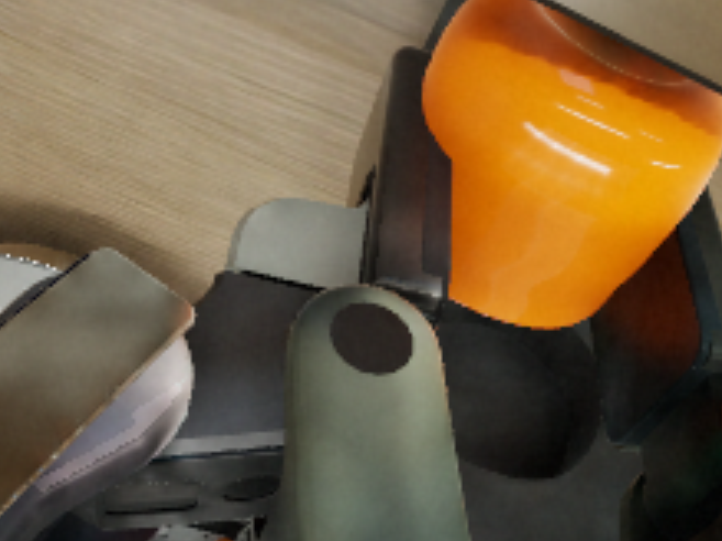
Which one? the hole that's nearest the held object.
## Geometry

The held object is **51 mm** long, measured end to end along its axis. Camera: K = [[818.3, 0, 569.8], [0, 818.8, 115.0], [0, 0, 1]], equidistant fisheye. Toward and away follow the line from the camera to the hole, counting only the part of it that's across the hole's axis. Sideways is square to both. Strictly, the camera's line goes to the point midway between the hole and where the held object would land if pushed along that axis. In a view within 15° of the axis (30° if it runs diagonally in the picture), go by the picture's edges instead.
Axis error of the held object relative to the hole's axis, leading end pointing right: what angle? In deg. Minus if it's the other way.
1
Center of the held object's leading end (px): (500, 225)
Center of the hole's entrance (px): (503, 378)
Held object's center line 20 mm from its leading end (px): (565, 119)
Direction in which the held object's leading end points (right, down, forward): [-0.42, 0.68, 0.60]
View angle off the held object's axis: 44°
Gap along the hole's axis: 35.0 mm
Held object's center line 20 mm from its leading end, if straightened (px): (567, 120)
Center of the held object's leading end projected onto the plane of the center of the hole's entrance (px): (418, 354)
